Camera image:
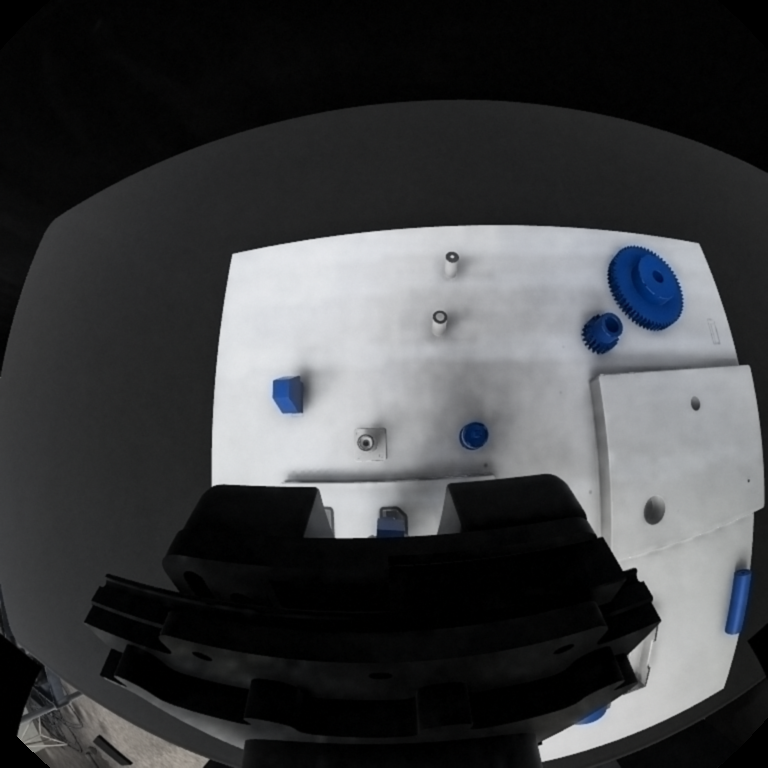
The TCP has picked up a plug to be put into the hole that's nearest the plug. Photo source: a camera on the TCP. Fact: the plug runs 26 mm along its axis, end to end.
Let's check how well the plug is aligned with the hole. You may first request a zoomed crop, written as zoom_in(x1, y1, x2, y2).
zoom_in(330, 480, 430, 580)
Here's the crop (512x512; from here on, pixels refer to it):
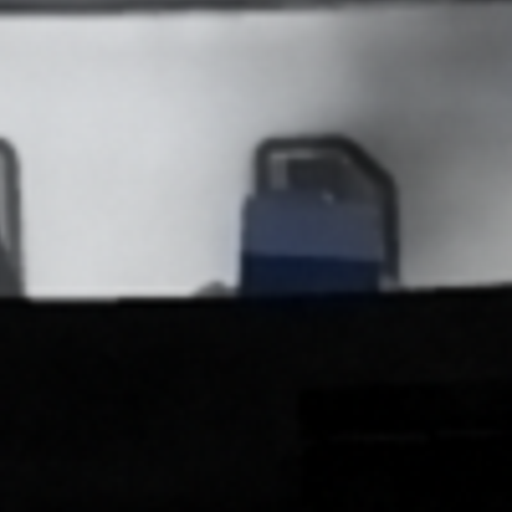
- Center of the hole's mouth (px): (323, 247)
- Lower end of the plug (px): (300, 265)
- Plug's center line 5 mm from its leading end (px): (300, 283)
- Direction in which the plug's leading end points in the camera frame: [0.00, 0.07, 1.00]
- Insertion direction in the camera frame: [0.11, 0.23, 0.97]
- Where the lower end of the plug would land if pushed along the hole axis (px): (302, 261)
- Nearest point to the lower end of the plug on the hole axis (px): (321, 251)
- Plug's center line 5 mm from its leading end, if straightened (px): (295, 275)

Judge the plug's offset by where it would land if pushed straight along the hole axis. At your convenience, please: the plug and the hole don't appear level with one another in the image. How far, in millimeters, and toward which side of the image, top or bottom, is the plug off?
Toward the bottom, 1.5 mm
